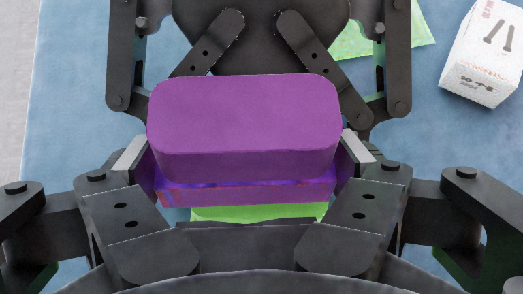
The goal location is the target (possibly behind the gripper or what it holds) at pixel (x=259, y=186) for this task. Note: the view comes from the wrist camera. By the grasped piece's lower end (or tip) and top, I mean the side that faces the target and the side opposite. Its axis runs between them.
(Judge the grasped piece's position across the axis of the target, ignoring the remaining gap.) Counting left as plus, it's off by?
5.8 mm
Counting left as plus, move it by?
-5.8 mm
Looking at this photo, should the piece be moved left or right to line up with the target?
It should be moved right.
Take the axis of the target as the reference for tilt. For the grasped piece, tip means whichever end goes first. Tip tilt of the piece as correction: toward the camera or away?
As correction, the tip should be tilted 5.9° away from the camera.
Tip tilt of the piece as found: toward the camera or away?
As found, the tip is tilted 5.9° toward the camera.
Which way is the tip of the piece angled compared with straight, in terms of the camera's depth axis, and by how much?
Toward the camera, 5.9°
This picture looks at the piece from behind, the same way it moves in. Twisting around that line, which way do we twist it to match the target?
Clockwise.
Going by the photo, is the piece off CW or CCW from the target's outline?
It's off 4.3° CCW.
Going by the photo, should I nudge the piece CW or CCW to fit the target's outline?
Nudge it 4.3° CW.
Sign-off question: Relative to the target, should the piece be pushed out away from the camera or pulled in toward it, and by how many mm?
In toward the camera, 2.0 mm
